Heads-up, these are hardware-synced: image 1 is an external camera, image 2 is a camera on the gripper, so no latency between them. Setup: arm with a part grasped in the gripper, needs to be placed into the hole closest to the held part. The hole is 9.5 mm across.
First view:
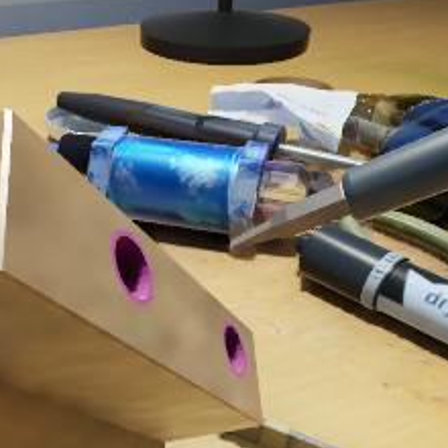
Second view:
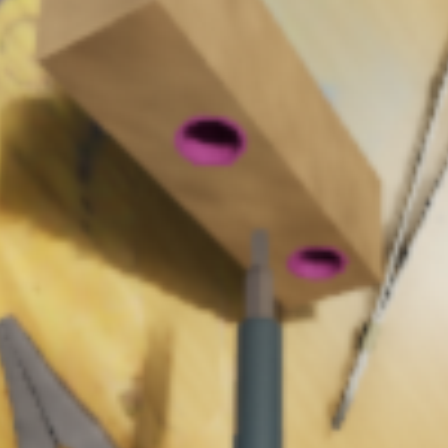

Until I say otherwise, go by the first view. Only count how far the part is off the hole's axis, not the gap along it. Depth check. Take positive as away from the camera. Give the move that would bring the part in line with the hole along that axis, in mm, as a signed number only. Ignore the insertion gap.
-10
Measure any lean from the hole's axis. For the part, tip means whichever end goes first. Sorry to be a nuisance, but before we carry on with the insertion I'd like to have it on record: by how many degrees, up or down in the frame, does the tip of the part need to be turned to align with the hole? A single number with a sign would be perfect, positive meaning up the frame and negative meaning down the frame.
+2°
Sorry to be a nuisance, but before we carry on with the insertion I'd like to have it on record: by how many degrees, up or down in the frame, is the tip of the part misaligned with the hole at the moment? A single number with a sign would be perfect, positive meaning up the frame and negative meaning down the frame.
-2°
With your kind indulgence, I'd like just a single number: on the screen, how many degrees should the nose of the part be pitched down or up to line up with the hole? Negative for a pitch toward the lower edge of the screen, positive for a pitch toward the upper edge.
+2°
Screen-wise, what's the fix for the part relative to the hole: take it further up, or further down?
Take it further up on the screen.
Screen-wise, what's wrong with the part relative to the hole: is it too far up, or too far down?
It's too far down on the screen.
